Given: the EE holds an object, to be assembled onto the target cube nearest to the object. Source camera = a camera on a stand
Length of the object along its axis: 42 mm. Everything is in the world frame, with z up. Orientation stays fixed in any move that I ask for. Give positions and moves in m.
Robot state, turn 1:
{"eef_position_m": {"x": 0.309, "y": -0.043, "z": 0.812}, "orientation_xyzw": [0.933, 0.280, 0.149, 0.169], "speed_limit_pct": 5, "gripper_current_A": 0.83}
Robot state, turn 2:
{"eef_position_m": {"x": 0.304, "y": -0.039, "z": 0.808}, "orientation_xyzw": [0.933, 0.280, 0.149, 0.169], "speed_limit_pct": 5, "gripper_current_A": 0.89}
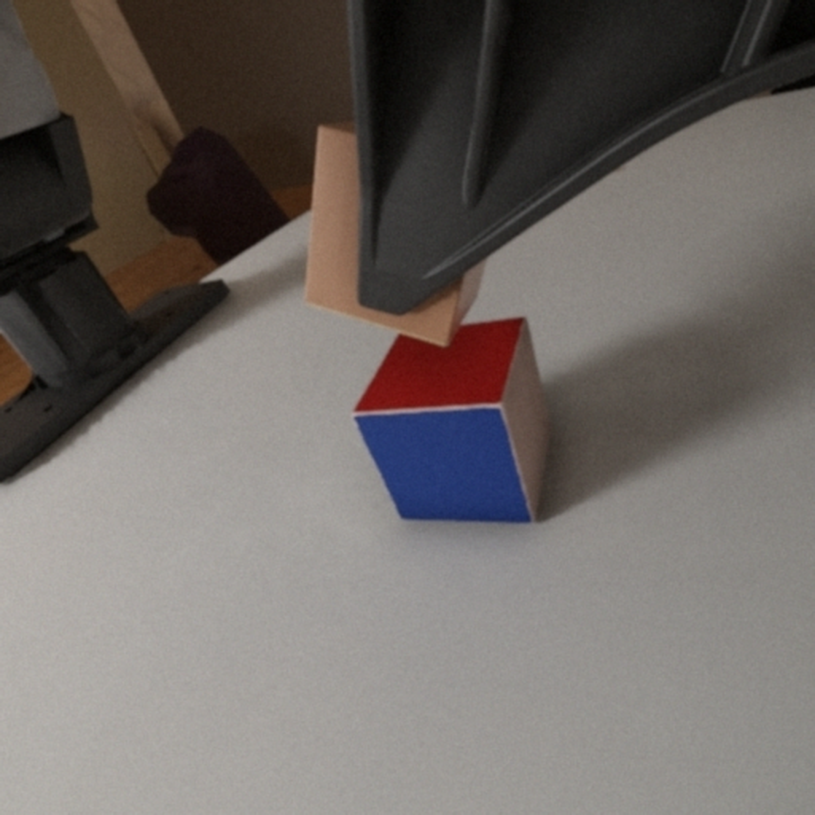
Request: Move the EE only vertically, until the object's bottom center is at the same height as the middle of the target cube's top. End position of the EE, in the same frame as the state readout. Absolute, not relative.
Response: {"x": 0.304, "y": -0.039, "z": 0.795}
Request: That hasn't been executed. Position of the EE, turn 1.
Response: {"x": 0.309, "y": -0.043, "z": 0.812}
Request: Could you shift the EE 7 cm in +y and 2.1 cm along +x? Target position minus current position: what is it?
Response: {"x": 0.021, "y": 0.070, "z": 0.000}
